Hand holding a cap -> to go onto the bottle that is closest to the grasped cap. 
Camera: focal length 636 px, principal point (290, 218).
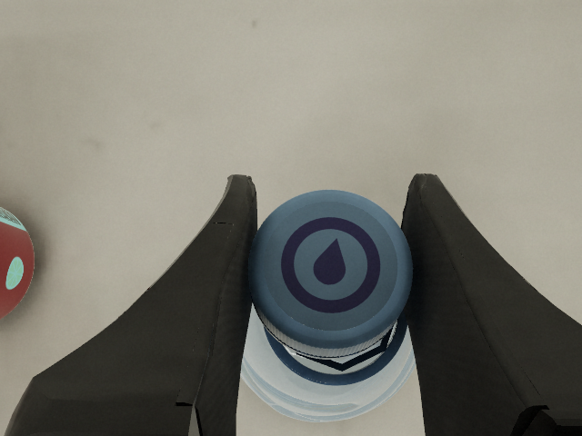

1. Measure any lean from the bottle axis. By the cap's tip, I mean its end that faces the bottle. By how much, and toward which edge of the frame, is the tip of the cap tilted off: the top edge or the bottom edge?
8.9° toward the bottom edge

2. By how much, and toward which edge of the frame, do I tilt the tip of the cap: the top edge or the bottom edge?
8.9° toward the top edge

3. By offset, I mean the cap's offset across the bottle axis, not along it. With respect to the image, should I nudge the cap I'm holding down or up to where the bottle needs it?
down

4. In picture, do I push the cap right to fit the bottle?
Yes

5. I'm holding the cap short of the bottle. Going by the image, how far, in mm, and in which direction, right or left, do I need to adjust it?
2.3 mm, right

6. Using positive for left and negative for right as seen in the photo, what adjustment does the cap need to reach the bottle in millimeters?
-2.3 mm
